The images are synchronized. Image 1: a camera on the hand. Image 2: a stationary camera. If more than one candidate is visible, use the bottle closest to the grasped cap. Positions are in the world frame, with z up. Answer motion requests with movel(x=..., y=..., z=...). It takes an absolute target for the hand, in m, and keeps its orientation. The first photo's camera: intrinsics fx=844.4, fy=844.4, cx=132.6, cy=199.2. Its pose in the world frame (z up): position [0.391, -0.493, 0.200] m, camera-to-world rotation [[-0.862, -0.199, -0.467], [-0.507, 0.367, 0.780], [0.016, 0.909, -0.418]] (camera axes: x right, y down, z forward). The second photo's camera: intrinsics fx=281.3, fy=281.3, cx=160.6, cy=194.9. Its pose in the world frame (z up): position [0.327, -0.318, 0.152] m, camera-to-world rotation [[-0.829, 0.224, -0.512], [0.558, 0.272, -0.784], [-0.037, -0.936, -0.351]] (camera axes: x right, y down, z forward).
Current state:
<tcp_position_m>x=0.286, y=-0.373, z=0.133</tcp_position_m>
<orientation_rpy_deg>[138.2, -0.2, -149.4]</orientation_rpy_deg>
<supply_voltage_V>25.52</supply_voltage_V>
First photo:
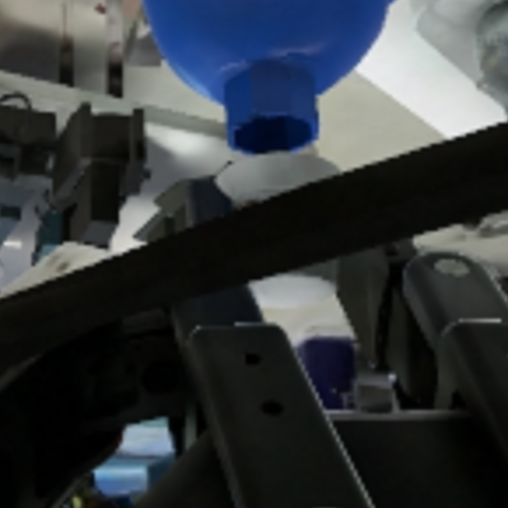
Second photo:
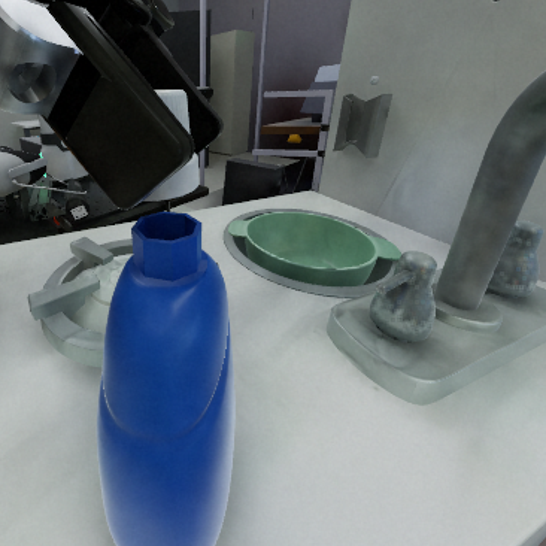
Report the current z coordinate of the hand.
0.133
